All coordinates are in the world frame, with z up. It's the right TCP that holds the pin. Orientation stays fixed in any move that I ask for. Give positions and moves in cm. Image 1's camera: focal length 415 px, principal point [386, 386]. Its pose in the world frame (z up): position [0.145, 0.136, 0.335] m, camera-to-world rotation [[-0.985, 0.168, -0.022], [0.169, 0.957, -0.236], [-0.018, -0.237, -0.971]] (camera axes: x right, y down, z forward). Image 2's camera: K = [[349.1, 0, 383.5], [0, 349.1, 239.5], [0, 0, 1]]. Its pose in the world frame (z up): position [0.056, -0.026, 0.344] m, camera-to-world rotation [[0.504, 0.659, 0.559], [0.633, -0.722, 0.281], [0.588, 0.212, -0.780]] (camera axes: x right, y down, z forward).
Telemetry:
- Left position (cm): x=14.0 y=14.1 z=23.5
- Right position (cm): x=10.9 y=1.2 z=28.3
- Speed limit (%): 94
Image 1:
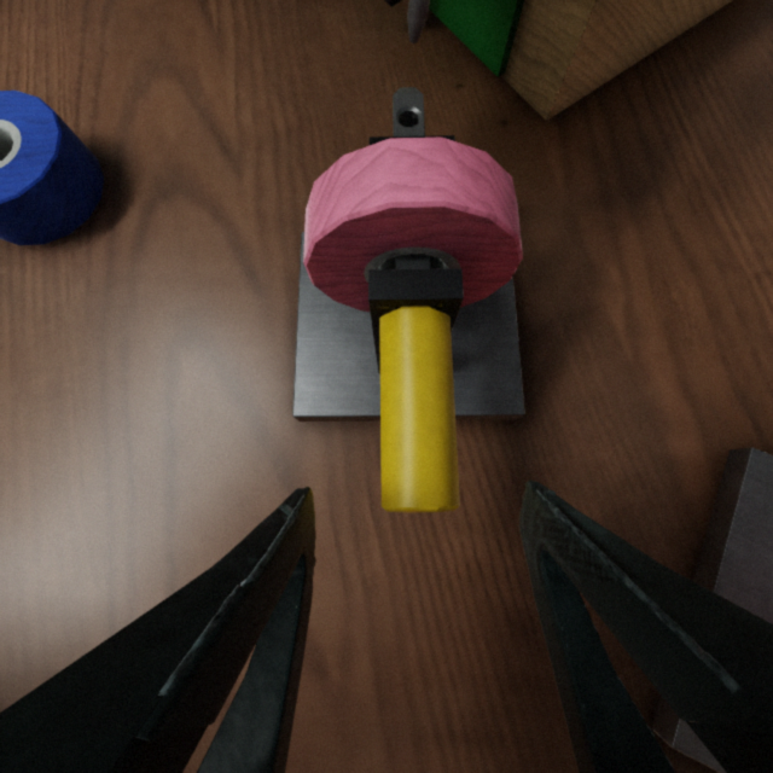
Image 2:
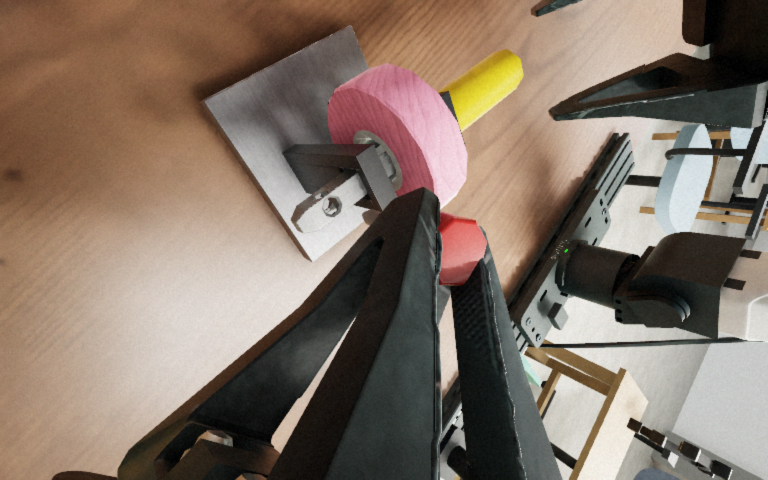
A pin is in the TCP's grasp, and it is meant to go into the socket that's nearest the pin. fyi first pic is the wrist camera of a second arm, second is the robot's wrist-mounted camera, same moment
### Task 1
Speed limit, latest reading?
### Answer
94%
